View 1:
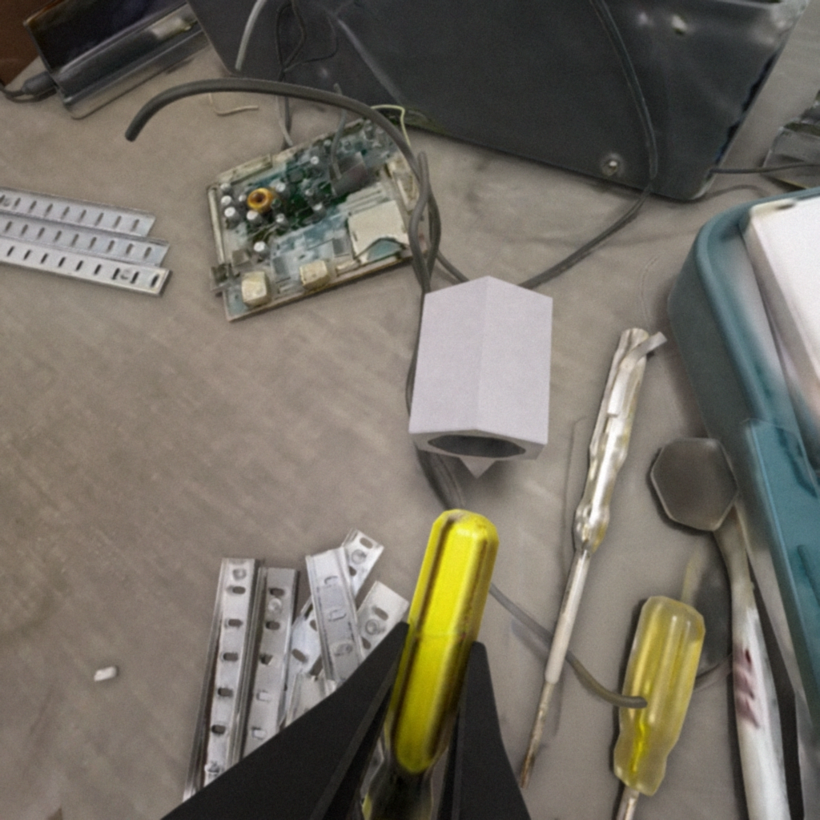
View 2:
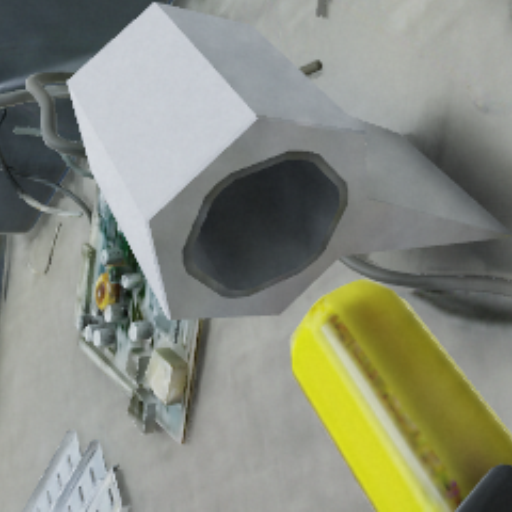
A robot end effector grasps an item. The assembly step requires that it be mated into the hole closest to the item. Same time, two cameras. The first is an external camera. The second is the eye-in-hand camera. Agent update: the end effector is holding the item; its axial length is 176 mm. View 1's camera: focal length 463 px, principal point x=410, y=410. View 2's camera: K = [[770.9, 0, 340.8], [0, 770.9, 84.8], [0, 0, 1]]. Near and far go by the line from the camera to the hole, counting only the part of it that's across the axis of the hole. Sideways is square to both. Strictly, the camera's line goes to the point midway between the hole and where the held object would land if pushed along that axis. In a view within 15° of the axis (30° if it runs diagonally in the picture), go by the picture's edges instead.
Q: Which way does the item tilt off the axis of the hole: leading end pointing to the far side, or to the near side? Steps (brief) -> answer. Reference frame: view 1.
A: If it were straight, the item would be seen about 86° from end-on
It's seen about 97° from end-on
Its back end leans 97 - 86 = 11° to the far side, so its leading end points to the near side
Answer: near side
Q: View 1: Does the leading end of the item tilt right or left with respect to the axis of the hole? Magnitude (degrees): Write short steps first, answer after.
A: Leading end at x=470, y=512
50 mm back along its center line: x=429, y=688
If it were straight, that would be at x=454, y=709
The difference has a component of 28.6 px left
At about 3.76 px/mm, that's 28.6 / 3.76 = 7.6 mm
Its back end leans asin(7.6 / 50) = 9° that way, so its leading end points right
Answer: right, 9°
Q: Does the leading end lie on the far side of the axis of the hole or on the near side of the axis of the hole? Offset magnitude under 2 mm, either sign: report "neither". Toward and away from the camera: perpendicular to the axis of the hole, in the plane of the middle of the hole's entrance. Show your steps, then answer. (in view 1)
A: View 1: leading end at x=470, y=512, hole at x=476, y=447
View 2: leading end at x=325, y=306, hole at x=269, y=226
Let g be the gap along the axis, d the offset away from view 1's camera, and s the offset to the right in view 1
s ≈ -0.2 mm
In view 1 it looks 18.8 mm out along the axis: 0.98 g + 0.21 d = 18.8
In view 2 it looks -0.6 mm across the axis (right is positive): 0.61 d + 0.8 s = -0.6
Solving: g = 19.3 mm, d = -0.7 mm
Answer: neither
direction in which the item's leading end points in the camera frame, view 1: [0.24, -0.97, 0.07]
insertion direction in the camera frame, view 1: [0.12, -0.95, 0.27]
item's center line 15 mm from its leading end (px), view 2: x=388, y=392
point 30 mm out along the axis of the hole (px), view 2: x=369, y=357
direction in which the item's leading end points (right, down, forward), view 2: [-0.58, -0.61, 0.54]
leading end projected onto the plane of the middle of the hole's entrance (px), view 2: x=265, y=227
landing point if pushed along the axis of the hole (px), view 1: x=475, y=446
